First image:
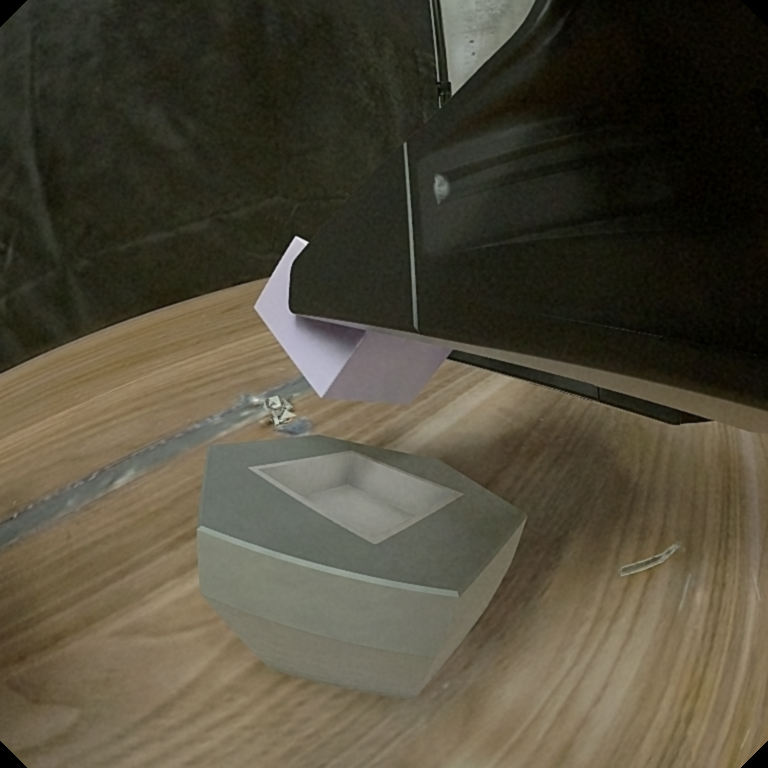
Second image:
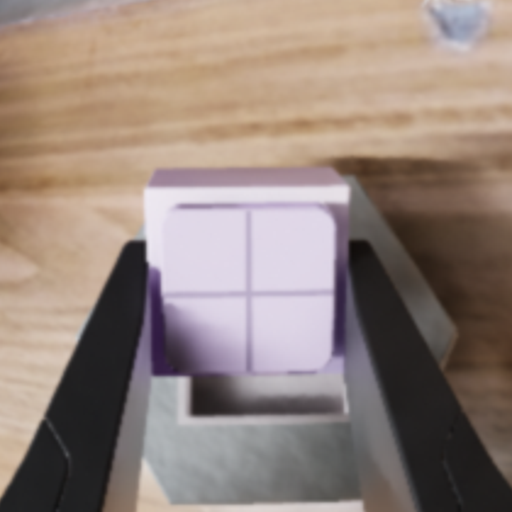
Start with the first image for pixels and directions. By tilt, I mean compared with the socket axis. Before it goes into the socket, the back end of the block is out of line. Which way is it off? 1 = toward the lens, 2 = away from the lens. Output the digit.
1

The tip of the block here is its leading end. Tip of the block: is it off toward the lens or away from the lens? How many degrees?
Away from the lens, 17°

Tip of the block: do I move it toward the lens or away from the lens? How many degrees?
Toward the lens, 17°

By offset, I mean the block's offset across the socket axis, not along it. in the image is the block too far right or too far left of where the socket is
too far left

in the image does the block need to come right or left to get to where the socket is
right

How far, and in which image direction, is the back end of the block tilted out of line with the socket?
24° to the right

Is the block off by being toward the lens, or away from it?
Away from the lens, 4.8 mm.

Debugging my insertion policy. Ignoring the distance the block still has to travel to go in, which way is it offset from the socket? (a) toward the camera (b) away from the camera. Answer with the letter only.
b

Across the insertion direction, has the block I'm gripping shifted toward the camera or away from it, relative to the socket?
It has shifted away from the camera.
